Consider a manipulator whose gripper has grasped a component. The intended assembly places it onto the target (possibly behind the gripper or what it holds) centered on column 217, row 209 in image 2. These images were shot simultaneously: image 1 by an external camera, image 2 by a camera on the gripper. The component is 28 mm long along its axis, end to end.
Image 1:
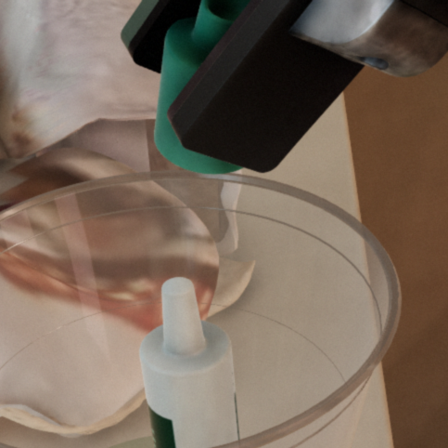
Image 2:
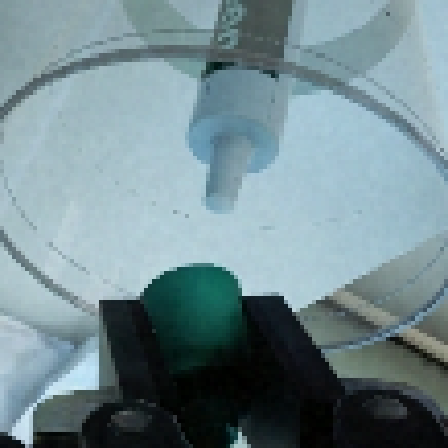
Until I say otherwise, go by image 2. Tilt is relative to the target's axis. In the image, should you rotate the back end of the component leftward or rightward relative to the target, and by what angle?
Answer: Leftward, 15°
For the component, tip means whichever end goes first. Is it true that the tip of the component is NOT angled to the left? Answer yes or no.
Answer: no
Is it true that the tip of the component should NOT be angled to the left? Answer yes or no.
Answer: yes
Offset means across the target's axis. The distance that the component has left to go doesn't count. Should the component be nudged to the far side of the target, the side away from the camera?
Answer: Yes
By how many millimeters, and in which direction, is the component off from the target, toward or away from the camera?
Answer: 9 mm toward the camera
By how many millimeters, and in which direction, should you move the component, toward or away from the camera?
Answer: 9 mm away from the camera
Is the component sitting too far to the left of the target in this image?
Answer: Yes
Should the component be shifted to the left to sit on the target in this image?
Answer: No
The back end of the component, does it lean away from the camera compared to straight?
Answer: No
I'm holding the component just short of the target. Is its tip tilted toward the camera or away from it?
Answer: Away from the camera.
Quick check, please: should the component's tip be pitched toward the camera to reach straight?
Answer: Yes
